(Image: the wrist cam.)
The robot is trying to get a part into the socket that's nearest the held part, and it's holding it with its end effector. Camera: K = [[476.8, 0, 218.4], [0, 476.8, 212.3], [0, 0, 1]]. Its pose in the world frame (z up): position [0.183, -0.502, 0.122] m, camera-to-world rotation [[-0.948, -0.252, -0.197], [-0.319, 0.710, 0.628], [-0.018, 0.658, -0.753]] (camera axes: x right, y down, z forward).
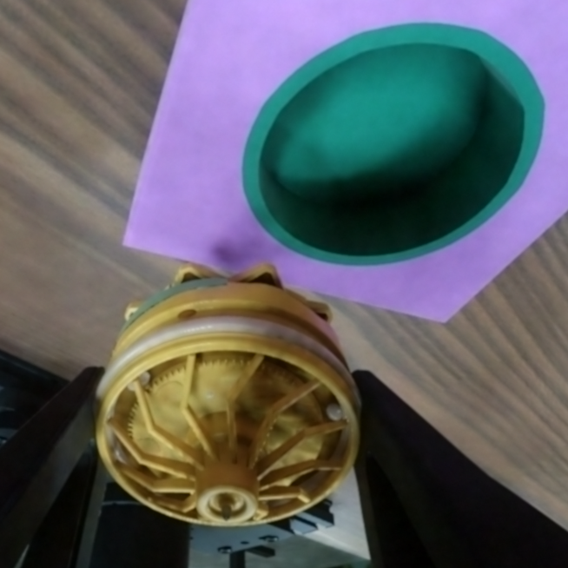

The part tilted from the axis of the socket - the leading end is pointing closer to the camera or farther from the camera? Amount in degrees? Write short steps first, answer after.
If it were straight, the part would be seen about 57° from end-on
It's seen about 42° from end-on
Its back end leans 57 - 42 = 15° closer to the camera, so its leading end points farther from the camera
=> Farther, 15 degrees
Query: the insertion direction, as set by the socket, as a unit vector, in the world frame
[0.00, 0.00, -1.00]
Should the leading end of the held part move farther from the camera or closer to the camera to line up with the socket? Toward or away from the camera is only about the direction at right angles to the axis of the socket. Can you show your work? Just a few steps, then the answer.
Leading end at (228, 350), socket at (386, 168)
Gap along the axis ≈ 23.0 mm
Pushed straight in, it lands at (228, 274)
Its miss has a component of 80.8 px farther from the camera
Scale that way ≈ 3.02 px/mm
Offset = 80.8 / 3.02 = 26.8 mm
=> Closer
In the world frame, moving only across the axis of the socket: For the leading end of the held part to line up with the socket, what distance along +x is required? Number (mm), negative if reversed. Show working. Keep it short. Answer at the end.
Move right ≈ 40.4 mm, along [-0.85, -0.52, 0.00]
Move farther from the camera ≈ -26.7 mm, along [-0.52, 0.85, 0.00]
x: 40.4 × -0.85 + -26.7 × -0.52 = -20.5 mm
=> -20.5
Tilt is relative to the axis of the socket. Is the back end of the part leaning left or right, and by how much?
Right, 3°
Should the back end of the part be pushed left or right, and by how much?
Left, 3°
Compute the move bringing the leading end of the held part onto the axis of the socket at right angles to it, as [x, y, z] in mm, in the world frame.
[-20.5, -43.9, 0.0]
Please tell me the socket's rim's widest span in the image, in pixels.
276 px
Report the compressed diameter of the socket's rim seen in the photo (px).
201 px
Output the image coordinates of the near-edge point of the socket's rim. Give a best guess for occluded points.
(386, 45)
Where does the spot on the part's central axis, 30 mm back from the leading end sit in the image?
(227, 470)
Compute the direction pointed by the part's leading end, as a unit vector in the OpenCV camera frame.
[0.02, -0.43, 0.90]
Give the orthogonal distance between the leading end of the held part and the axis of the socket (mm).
48.5 mm
